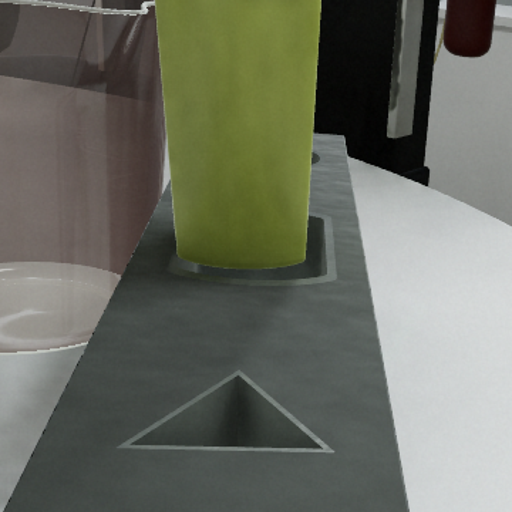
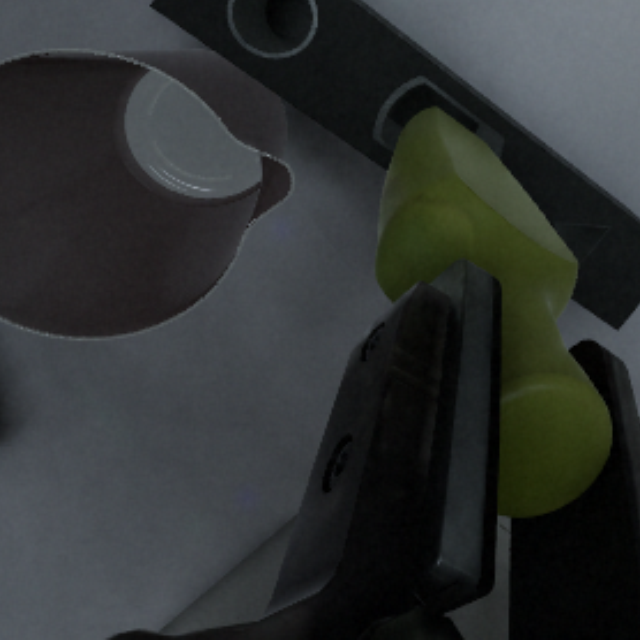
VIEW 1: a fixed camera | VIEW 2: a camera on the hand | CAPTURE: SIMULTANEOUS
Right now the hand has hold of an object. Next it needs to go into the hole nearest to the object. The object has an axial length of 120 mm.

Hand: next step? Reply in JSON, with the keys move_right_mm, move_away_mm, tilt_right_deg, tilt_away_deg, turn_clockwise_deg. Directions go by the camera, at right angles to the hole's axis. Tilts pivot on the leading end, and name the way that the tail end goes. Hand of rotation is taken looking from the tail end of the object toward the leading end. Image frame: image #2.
{"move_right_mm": 0.0, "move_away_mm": -3.7, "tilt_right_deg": 0, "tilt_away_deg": -3, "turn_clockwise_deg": 0}
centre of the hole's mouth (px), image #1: [257, 240]
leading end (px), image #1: [245, 238]
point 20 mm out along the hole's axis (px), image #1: [260, 136]
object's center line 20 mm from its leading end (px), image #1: [245, 133]
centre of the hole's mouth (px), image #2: [440, 138]
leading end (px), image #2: [443, 148]
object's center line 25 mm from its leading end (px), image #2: [450, 174]
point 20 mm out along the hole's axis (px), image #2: [444, 154]
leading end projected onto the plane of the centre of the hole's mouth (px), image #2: [442, 147]
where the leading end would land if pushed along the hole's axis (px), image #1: [245, 245]
